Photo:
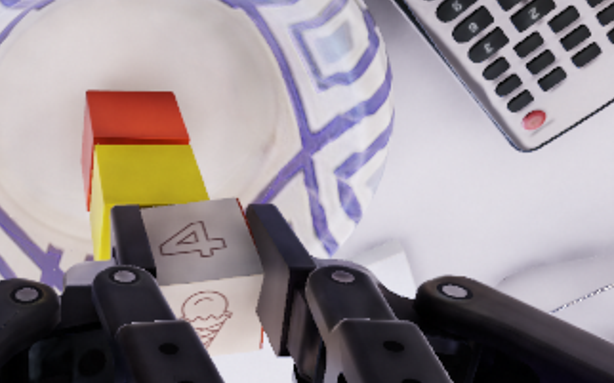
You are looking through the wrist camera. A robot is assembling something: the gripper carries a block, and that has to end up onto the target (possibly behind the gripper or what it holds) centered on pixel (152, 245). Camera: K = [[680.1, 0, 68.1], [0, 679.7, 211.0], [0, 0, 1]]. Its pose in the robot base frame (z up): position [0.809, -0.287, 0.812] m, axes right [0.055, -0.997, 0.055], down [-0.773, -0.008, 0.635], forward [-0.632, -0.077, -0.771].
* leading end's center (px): (182, 242)
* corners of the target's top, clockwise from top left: (103, 205), (213, 204), (196, 281), (97, 283)
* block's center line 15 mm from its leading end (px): (192, 281)
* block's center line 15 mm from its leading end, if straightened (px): (193, 281)
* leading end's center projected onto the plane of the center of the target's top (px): (181, 237)
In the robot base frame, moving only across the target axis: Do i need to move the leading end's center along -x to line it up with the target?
yes
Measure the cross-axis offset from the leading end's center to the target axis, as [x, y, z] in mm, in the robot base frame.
[-2.9, 7.6, 0.0]
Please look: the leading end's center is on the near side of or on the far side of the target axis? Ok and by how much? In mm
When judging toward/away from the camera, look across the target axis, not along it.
0.4 mm to the near side
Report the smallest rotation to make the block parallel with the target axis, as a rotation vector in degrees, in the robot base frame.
[1, -1, 0]
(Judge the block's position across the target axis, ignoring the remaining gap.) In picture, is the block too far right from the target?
Yes
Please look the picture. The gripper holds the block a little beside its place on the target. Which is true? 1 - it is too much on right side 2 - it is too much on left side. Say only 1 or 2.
1
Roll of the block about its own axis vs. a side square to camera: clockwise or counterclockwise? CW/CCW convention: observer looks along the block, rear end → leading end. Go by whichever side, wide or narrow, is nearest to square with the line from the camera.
clockwise
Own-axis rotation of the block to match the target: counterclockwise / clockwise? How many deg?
9 deg clockwise
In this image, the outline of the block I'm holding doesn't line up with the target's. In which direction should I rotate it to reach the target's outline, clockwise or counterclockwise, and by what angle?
Clockwise, 9°.
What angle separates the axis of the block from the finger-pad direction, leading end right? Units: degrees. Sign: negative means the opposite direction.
-2
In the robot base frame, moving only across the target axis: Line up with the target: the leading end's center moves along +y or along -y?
+y
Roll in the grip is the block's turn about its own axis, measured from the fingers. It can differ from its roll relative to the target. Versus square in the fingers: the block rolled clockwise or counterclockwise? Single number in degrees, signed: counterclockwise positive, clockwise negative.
7
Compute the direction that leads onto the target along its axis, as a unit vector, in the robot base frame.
[0.00, 0.00, -1.00]
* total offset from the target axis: 8.1 mm
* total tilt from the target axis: 1 deg
